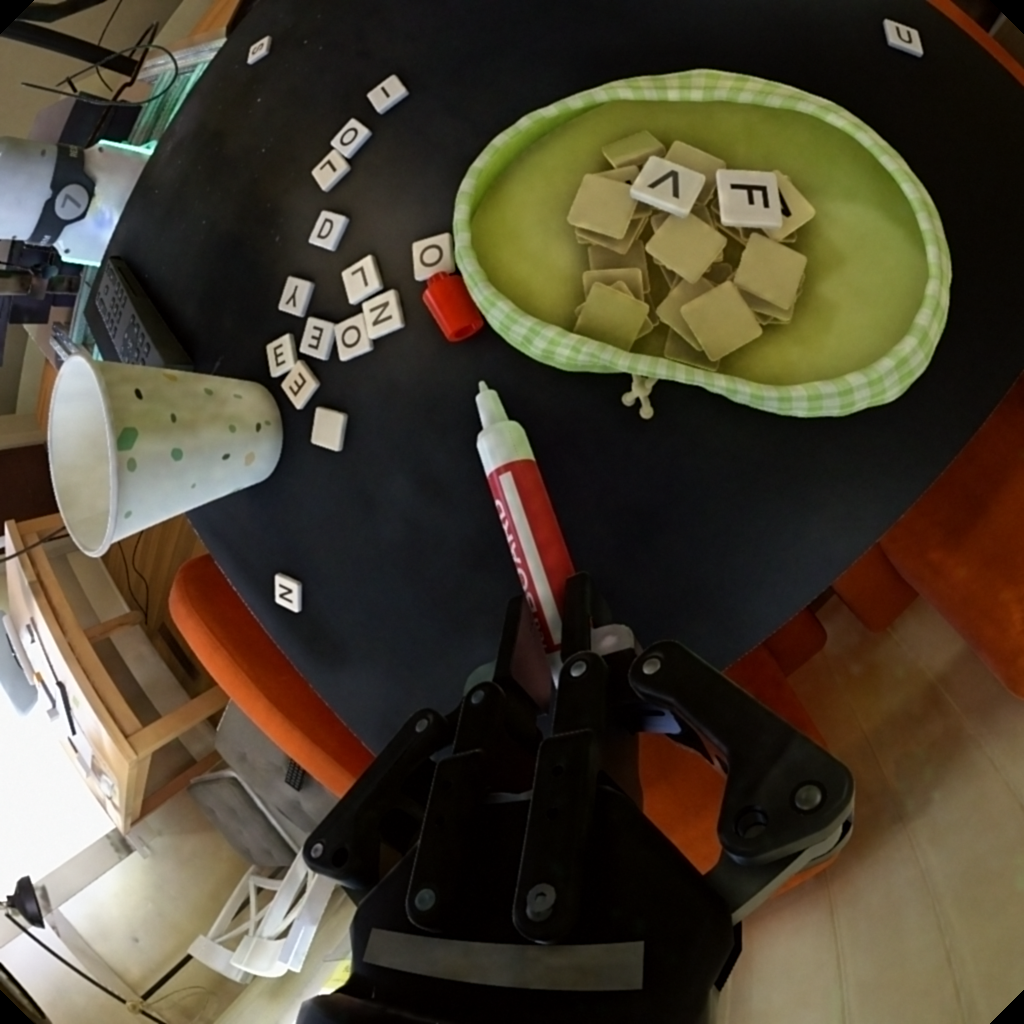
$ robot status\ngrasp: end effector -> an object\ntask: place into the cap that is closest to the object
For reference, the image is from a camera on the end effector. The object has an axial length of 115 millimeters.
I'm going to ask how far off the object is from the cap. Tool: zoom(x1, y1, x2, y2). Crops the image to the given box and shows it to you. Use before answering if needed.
zoom(380, 260, 580, 460)
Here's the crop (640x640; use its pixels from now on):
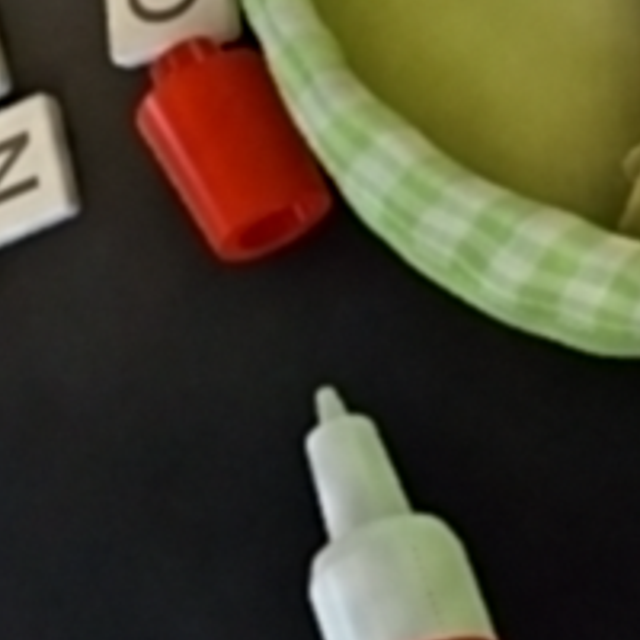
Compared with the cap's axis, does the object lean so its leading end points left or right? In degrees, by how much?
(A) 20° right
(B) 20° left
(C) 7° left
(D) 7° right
D
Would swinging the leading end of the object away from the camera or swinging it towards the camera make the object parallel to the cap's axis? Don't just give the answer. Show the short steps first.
If it were straight, the object would be seen about 77° from end-on
It's seen about 59° from end-on
Its rear end leans 77 - 59 = 18° towards the camera, so its leading end points away from the camera
Answer: towards
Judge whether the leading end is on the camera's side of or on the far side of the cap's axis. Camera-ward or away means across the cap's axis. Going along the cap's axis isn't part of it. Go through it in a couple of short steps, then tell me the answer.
Leading end at (324, 391), cap at (275, 226)
Gap along the axis ≈ 24.2 mm
Pushed straight in, it lands at (235, 224)
Its miss has a component of 20.5 px towards the camera
Scale that way ≈ 2.68 px/mm
Offset = 20.5 / 2.68 = 7.6 mm
Answer: camera's side
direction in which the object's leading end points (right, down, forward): [-0.30, -0.92, 0.26]
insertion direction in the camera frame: [-0.46, -0.89, -0.04]
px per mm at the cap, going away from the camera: 2.6
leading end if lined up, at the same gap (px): (361, 387)
